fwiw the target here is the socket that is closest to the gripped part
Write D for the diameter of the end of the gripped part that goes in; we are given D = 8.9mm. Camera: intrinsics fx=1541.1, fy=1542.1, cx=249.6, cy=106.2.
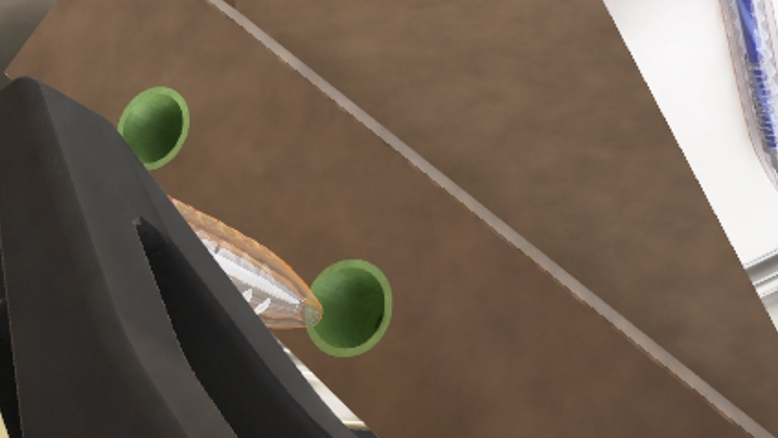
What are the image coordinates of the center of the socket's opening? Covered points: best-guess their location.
(347, 307)

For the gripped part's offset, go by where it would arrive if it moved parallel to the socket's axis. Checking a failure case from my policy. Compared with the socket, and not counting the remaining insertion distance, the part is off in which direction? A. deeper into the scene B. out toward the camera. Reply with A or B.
A

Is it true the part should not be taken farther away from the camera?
Yes

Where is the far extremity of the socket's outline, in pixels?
(315, 293)

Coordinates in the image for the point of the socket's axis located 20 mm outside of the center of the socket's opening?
(265, 270)

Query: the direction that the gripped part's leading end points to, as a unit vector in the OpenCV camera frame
[0.44, 0.30, 0.84]

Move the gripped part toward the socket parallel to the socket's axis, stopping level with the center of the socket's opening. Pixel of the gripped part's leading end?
(336, 323)

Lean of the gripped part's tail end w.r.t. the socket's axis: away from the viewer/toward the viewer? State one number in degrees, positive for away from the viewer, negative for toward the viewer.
-4

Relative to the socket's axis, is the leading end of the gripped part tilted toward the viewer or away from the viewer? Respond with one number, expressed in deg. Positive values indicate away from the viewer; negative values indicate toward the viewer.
4

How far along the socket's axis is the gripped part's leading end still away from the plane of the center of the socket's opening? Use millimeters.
6.8 mm

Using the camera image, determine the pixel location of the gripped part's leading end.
(309, 312)
